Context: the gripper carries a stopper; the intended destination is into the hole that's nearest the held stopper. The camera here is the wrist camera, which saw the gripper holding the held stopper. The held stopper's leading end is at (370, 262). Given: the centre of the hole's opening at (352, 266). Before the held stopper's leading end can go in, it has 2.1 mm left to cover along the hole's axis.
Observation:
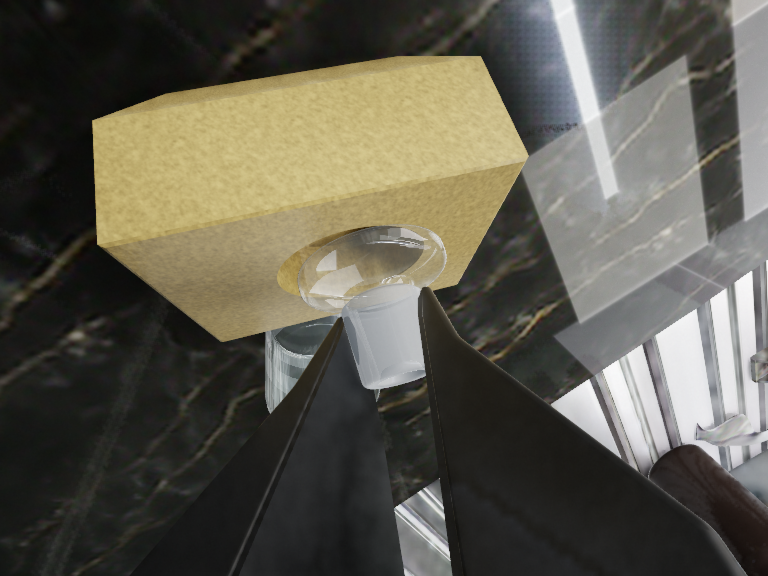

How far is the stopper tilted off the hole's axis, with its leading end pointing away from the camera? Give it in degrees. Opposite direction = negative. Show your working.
If it were straight, the stopper would be seen about 66° from end-on
It's seen about 65° from end-on
Its rear end leans 66 - 65 = 1° nearer to the camera, so its leading end points further from the camera
=> +1

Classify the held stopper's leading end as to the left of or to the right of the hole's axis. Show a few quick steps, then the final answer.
Leading end at (370, 262), hole at (352, 266)
Gap along the axis ≈ 2.1 mm
Pushed straight in, it lands at (368, 255)
Its miss has a component of 17.7 px to the right
Scale that way ≈ 3.8 px/mm
Offset = 17.7 / 3.8 = 4.7 mm
=> Right

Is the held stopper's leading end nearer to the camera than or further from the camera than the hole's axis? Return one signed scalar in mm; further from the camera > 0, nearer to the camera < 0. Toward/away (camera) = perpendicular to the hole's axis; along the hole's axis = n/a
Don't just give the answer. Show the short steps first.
Leading end at (370, 262), hole at (352, 266)
Gap along the axis ≈ 2.1 mm
Pushed straight in, it lands at (368, 255)
Its miss has a component of 6.3 px nearer to the camera
Scale that way ≈ 1.57 px/mm
Offset = 6.3 / 1.57 = 4.0 mm
=> -4.0

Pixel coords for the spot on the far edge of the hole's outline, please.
(360, 291)

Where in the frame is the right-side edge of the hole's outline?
(424, 246)

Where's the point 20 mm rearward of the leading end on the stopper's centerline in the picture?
(390, 335)

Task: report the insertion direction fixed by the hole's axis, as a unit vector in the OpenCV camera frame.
[-0.27, -0.90, 0.34]

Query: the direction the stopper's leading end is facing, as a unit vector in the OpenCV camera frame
[-0.26, -0.89, 0.36]

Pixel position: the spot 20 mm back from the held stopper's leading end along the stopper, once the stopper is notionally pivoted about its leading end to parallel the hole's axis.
(391, 335)
